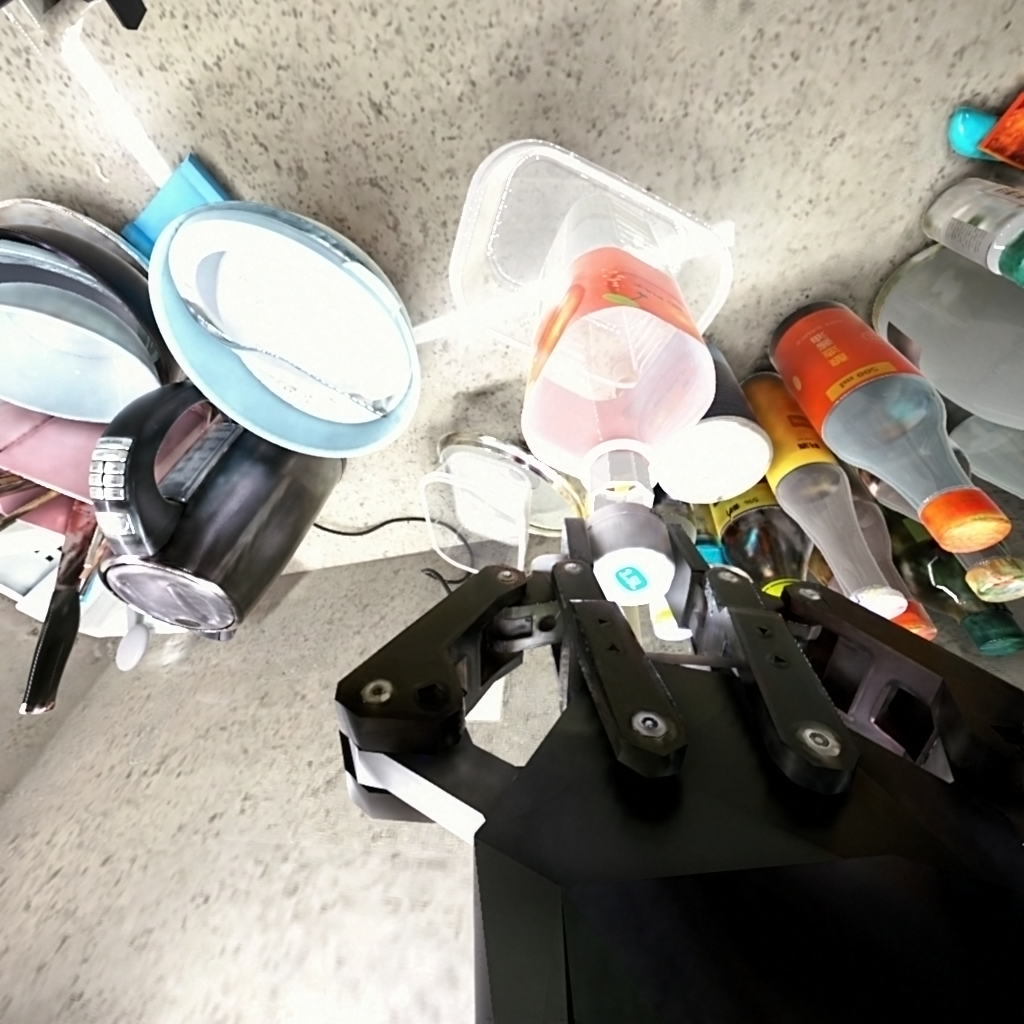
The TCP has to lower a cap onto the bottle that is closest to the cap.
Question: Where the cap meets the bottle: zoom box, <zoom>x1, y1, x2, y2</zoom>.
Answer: <zoom>530, 450, 710, 630</zoom>
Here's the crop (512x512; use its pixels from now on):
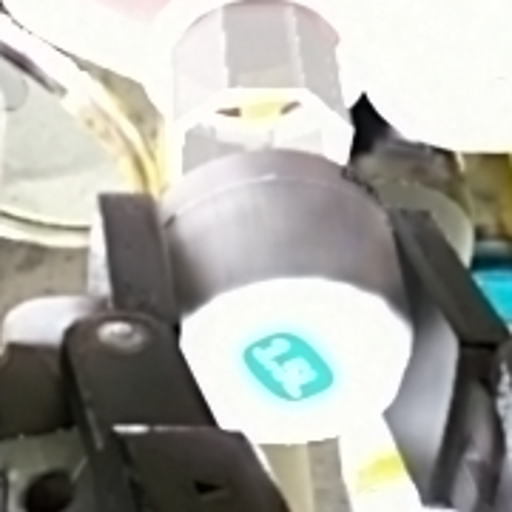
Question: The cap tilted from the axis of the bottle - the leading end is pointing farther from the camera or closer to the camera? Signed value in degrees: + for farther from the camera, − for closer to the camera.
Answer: 5
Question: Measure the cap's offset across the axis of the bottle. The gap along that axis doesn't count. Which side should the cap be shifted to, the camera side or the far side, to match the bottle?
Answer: The camera side, 1.8 mm.
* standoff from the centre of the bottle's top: 14.0 mm
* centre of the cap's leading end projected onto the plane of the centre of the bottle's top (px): (257, 163)
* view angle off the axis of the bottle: 45 degrees
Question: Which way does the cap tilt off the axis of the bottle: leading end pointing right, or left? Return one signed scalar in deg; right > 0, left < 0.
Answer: -3
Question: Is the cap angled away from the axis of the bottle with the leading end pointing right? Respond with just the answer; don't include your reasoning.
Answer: no
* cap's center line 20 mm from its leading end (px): (285, 353)
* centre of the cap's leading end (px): (265, 239)
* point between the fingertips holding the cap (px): (251, 267)
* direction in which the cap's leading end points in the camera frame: [0.07, -0.65, 0.76]
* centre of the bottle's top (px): (257, 154)
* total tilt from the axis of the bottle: 6 degrees
